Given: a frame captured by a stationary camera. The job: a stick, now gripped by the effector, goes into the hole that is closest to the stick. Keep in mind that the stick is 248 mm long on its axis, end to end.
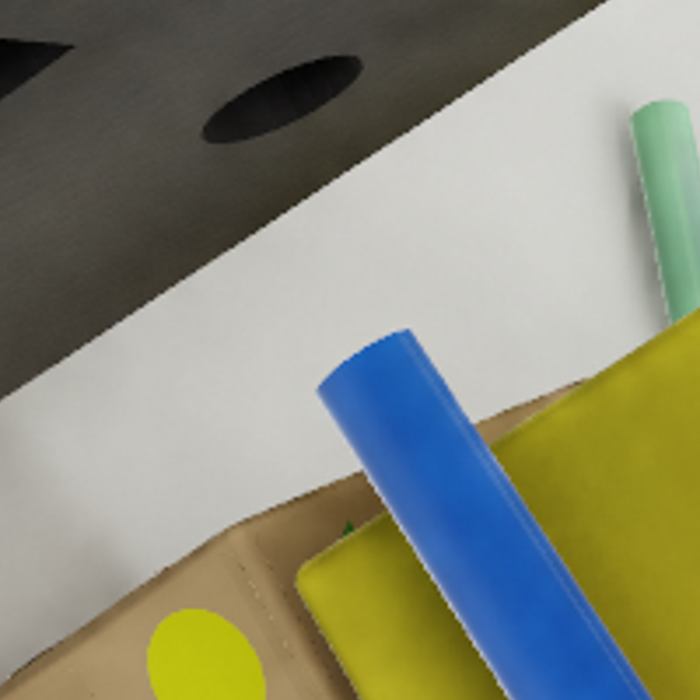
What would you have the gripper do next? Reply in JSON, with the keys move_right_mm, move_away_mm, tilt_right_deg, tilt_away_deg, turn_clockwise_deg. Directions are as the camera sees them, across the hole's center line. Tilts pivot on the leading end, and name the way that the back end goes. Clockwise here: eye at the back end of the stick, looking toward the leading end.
{"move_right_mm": 3.1, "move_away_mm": 0.4, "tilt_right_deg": -6, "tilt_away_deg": 5, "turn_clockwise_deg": 0}
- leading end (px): (362, 361)
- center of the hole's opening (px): (282, 100)
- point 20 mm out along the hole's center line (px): (414, 361)
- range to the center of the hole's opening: 21.9 cm
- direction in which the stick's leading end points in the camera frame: [-0.51, -0.81, 0.29]
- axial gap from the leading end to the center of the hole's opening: 18.5 mm
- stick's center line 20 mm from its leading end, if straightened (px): (498, 632)
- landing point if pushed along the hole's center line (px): (241, 119)
